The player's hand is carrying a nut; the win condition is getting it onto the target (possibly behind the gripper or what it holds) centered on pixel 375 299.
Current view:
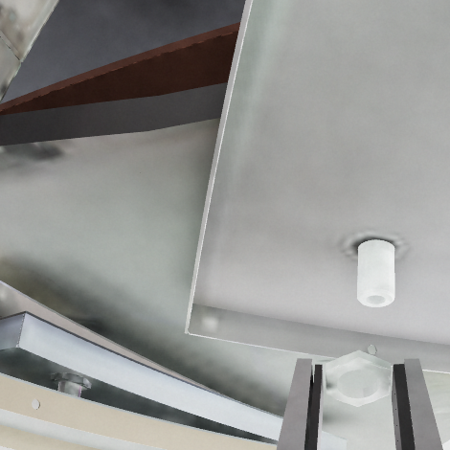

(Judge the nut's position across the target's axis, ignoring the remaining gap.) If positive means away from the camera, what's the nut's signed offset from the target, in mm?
-2.1 mm

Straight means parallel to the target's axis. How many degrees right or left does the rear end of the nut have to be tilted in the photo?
3° left.

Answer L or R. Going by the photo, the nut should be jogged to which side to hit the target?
R

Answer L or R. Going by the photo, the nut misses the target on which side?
L

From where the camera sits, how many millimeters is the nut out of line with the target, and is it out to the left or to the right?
4.6 mm, to the left

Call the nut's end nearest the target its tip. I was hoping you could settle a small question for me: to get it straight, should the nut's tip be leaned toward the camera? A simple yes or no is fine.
Yes

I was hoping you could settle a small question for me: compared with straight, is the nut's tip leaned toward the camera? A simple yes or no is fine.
No
